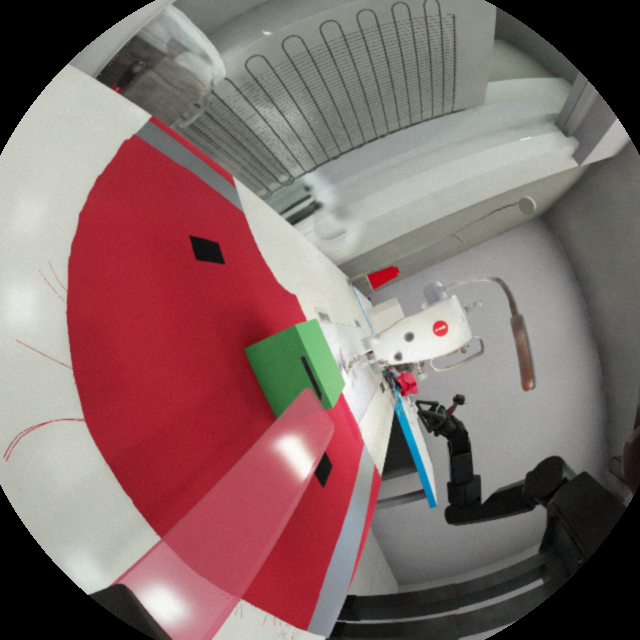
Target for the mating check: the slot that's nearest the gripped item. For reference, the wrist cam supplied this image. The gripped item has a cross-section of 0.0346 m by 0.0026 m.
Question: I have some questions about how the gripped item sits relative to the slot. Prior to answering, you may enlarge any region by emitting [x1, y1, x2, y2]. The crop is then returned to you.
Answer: [100, 300, 430, 630]
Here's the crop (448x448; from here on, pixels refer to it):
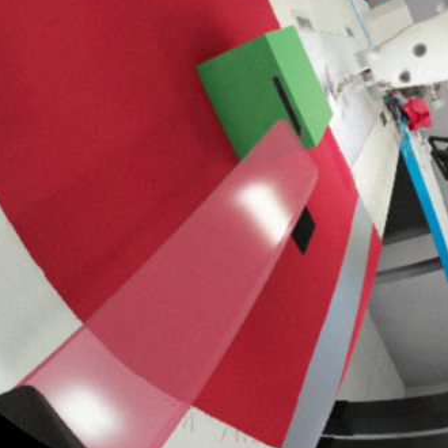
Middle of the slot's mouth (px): (288, 106)
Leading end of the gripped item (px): (301, 147)
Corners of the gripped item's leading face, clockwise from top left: (280, 119), (285, 117), (320, 171), (315, 173)
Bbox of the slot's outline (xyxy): [272, 76, 300, 134]
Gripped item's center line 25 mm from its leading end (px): (282, 176)
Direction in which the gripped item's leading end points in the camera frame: [0.30, -0.17, 0.94]
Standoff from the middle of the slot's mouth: 28.5 mm
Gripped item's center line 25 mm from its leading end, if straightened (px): (284, 172)
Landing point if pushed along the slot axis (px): (315, 125)
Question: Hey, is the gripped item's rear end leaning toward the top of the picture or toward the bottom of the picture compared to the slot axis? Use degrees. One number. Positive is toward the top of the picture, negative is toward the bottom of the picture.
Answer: -5
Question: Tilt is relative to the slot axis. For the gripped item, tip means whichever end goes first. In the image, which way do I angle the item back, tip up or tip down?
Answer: Tip down
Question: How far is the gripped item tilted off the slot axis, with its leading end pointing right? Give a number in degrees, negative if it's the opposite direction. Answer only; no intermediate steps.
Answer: 2
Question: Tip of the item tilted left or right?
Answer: Right
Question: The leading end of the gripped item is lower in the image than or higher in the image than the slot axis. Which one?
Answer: Lower
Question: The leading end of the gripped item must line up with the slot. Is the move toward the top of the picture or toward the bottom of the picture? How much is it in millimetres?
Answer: Up, 9.3 mm
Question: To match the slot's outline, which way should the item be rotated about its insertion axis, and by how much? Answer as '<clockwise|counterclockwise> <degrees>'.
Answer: clockwise 6
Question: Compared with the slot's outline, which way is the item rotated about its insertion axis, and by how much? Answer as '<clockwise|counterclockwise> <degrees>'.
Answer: counterclockwise 6
